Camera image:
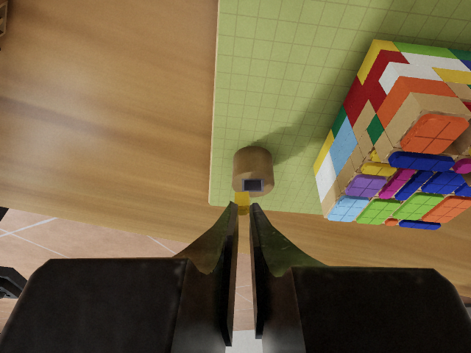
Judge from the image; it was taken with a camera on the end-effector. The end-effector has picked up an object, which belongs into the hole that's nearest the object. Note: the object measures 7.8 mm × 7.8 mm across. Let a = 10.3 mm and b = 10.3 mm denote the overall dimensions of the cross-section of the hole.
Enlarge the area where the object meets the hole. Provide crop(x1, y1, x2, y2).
crop(200, 130, 300, 230)
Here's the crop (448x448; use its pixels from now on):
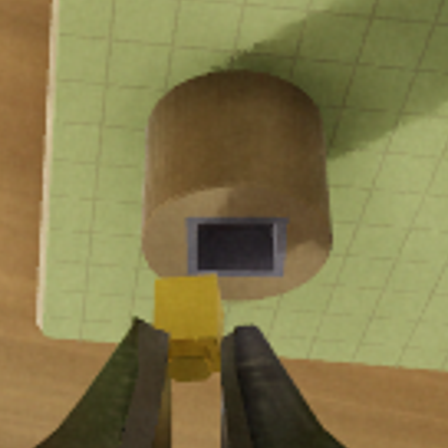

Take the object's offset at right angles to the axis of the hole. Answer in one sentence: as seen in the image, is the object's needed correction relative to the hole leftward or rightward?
Its needed correction is rightward.

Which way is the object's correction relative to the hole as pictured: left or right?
Right

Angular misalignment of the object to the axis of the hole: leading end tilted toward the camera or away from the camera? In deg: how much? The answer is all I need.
1° away

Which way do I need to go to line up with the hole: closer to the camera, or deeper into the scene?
Closer to the camera.

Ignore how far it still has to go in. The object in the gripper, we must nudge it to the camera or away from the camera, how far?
To the camera, 2.0 mm.

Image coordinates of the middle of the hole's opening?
(236, 247)

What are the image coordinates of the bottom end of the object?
(189, 294)

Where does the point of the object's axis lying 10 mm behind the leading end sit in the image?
(188, 360)

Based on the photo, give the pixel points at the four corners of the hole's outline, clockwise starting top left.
(196, 222), (277, 223), (274, 271), (196, 271)

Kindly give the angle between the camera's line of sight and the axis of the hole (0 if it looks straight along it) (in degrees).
53

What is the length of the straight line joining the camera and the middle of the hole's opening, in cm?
15.3 cm

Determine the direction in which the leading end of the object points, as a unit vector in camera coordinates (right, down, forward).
[0.02, -0.76, 0.65]

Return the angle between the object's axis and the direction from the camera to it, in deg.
54

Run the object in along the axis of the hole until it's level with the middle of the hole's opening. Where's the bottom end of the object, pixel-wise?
(189, 257)
